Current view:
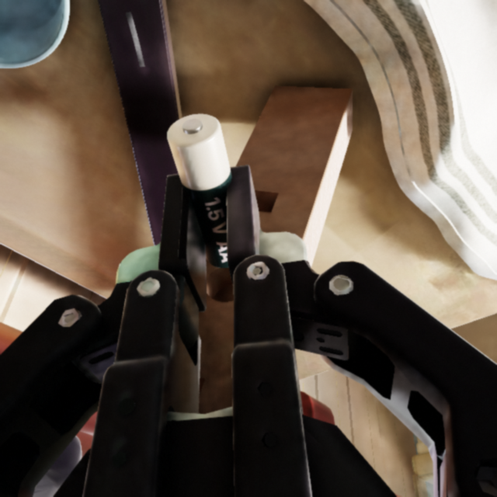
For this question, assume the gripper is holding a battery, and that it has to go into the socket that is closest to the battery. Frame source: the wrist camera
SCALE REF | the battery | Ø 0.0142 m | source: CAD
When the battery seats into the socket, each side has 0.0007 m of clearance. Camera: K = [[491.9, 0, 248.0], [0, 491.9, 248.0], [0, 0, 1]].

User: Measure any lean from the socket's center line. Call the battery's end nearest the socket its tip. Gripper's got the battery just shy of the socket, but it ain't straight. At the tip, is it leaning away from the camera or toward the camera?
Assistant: Toward
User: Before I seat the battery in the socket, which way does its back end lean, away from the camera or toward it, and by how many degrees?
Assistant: Away from the camera, by 2 degrees.
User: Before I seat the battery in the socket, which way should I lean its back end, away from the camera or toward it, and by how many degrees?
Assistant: Toward the camera, by 2 degrees.
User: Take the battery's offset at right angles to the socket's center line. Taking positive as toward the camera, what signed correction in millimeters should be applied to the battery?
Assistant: +2.2 mm
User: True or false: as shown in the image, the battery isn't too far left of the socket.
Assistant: True
